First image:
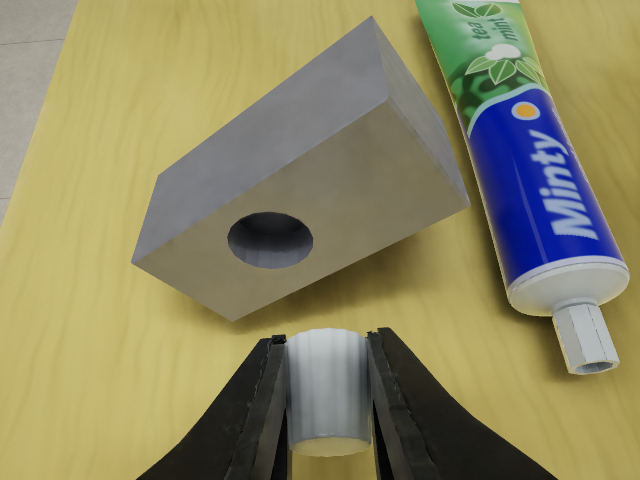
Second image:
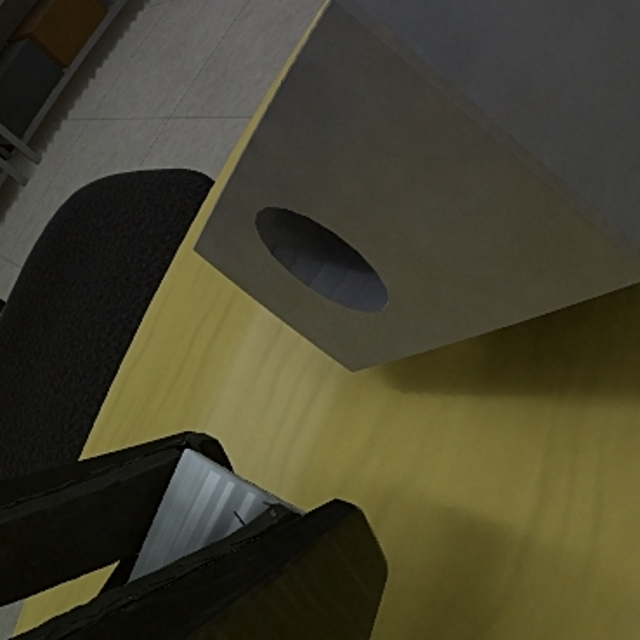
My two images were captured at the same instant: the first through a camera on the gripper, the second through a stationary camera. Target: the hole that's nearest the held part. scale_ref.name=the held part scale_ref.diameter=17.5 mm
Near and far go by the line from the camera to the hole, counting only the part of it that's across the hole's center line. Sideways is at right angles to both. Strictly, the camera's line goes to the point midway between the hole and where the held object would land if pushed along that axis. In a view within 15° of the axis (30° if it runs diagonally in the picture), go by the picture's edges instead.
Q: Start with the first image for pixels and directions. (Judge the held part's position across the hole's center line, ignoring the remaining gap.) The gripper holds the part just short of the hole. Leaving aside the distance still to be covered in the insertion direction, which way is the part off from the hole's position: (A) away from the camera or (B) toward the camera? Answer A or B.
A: B
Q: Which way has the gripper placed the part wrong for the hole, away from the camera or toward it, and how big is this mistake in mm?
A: Toward the camera, 1.5 mm.
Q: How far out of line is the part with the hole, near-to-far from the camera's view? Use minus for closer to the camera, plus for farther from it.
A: -1.5 mm
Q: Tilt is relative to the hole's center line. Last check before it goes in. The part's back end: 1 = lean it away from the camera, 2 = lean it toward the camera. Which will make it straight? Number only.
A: 2
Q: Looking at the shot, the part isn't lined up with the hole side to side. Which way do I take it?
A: Left
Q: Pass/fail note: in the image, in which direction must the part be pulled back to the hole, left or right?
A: Left
